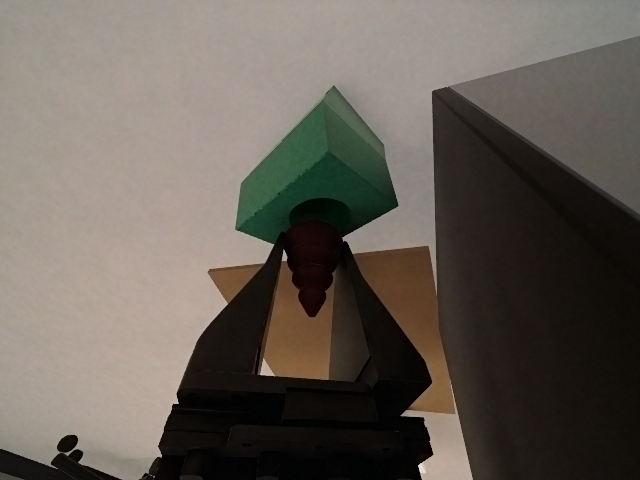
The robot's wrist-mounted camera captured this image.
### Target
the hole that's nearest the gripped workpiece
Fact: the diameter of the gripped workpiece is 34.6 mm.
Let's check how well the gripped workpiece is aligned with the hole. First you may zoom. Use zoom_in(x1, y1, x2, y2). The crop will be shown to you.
zoom_in(150, 150, 380, 380)
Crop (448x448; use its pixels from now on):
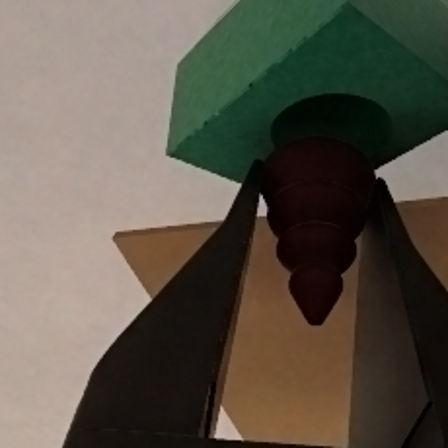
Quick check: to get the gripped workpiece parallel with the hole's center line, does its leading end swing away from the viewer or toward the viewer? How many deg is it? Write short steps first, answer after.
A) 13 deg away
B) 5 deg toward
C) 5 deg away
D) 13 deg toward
If it were straight, the gripped workpiece would be seen about 58° from end-on
It's seen about 45° from end-on
Its rear end leans 58 - 45 = 13° toward the viewer, so its leading end points away from the viewer
Final answer: D
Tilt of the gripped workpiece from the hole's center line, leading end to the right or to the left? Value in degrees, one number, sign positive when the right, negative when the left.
3
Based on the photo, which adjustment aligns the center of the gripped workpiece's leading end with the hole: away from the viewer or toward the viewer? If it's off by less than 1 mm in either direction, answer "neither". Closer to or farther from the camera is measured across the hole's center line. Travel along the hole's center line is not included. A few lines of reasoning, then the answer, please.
Leading end at [317, 167], hole at [331, 134]
Gap along the axis ≈ 4.4 mm
Pushed straight in, it lands at [316, 155]
Its miss has a component of 20.7 px away from the viewer
Scale that way ≈ 1.91 px/mm
Offset = 20.7 / 1.91 = 10.8 mm
Final answer: Toward
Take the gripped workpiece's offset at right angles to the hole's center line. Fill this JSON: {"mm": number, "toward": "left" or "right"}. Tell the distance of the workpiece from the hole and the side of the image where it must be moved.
{"mm": 4.9, "toward": "right"}
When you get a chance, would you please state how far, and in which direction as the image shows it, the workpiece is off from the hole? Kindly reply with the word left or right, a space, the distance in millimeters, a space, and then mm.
left 4.9 mm
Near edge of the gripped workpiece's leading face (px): [315, 131]
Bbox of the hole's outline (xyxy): [270, 93, 393, 166]
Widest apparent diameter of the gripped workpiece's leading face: 96 px
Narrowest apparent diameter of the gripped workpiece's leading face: 68 px
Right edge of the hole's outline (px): [393, 129]
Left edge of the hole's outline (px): [270, 138]
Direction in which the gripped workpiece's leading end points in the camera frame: [-0.01, -0.72, 0.70]
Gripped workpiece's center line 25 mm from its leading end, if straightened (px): [322, 243]
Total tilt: 13 deg
